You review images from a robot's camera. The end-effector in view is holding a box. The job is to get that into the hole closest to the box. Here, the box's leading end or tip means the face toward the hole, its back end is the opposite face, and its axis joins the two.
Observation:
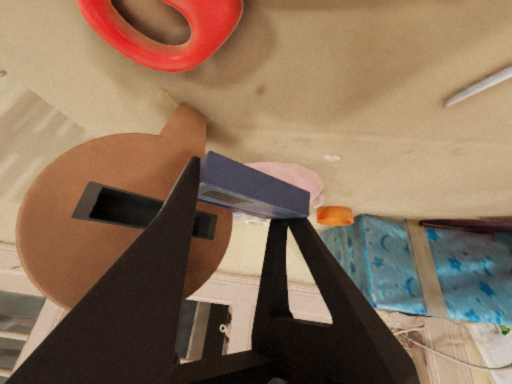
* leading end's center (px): (229, 199)
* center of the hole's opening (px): (163, 216)
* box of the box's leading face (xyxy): [178, 173, 268, 219]
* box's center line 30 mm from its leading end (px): (257, 188)
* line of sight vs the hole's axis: 16°
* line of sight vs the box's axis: 25°
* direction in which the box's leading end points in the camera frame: [-0.53, 0.18, 0.83]
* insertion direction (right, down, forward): [-0.70, 0.18, 0.69]
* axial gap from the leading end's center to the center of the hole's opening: 19 mm
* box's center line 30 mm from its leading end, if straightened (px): (268, 189)
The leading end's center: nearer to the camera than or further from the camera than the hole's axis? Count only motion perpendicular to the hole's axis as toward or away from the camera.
further
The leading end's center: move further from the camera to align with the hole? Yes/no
no
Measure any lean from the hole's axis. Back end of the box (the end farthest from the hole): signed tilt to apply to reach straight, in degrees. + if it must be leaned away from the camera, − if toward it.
12°
